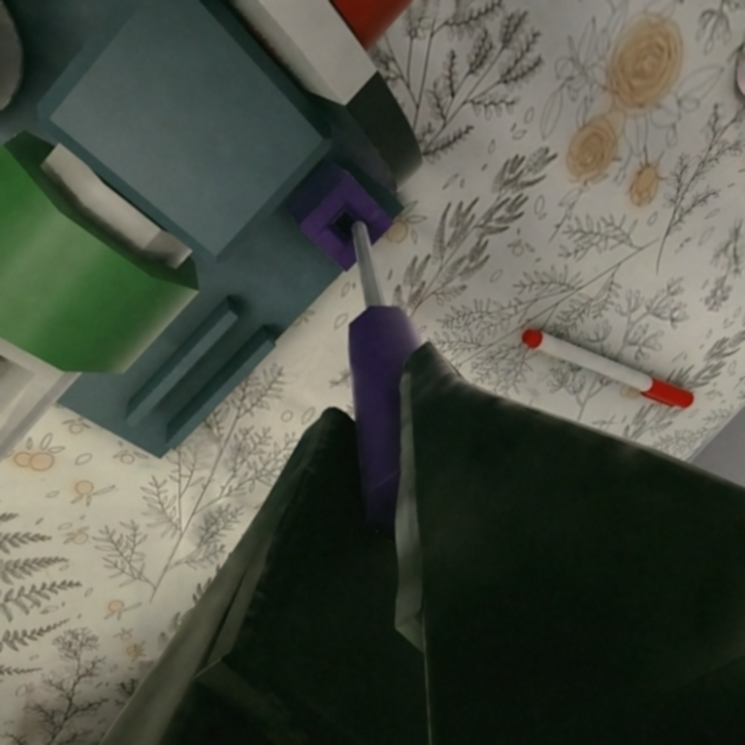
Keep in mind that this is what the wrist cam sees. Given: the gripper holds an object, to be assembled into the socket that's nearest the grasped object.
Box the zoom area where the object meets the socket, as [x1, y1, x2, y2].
[310, 160, 430, 280]
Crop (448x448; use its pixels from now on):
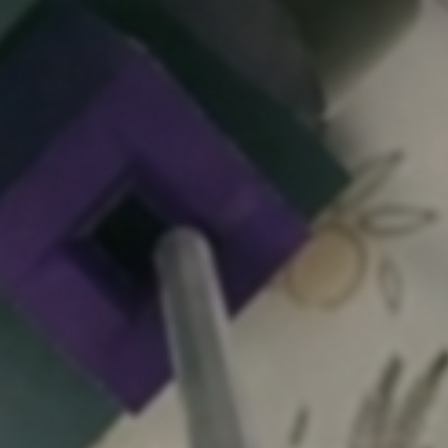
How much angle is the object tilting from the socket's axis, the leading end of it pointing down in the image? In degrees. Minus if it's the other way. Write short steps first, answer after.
Leading end at (180, 247)
30 mm back along its center line: (203, 353)
If it were straight, that would be at (268, 332)
The difference has a component of 18.1 px down in the image
At about 11.33 px/mm, that's 18.1 / 11.33 = 1.6 mm
Its tail end leans asin(1.6 / 30) = 3° that way, so its leading end points up in the image
Answer: -3
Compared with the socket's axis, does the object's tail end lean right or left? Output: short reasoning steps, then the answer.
Leading end at (180, 247)
30 mm back along its center line: (203, 353)
If it were straight, that would be at (268, 332)
The difference has a component of 63.8 px left
At about 11.24 px/mm, that's 63.8 / 11.24 = 5.7 mm
Its tail end leans asin(5.7 / 30) = 11° that way, so its leading end points right
Answer: Left
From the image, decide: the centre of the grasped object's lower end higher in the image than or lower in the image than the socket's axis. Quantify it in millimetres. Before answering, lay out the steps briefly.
Leading end at (180, 247), socket at (139, 241)
Gap along the axis ≈ 1.8 mm
Pushed straight in, it lands at (176, 243)
Its miss has a component of 3.7 px down in the image
Scale that way ≈ 10.1 px/mm
Offset = 3.7 / 10.1 = 0.4 mm
Answer: Lower, 0.4 mm
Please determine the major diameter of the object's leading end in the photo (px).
49 px
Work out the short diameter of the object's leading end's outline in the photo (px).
47 px
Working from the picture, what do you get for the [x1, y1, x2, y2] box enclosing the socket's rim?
[59, 159, 216, 321]
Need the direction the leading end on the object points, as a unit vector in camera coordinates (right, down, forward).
[-0.09, -0.53, 0.84]
